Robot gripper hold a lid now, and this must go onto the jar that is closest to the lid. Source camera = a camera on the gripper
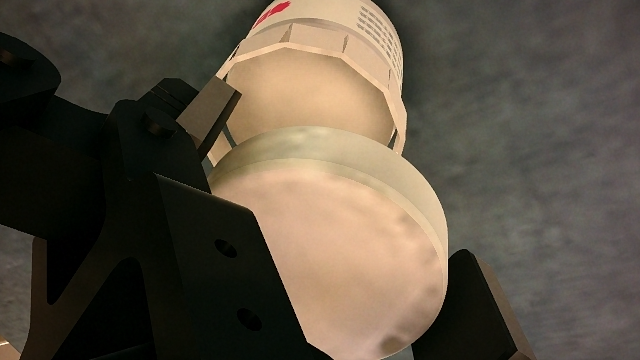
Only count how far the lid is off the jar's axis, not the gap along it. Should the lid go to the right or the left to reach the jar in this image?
The left
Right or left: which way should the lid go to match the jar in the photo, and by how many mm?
Left, 9.9 mm
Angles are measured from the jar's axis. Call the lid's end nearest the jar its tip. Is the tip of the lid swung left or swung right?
It's swung right.
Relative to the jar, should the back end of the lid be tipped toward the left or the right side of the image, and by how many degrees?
Toward the right side, 2 degrees
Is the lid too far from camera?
Yes
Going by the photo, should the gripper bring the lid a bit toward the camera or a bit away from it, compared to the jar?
A bit toward the camera, 2.9 mm.
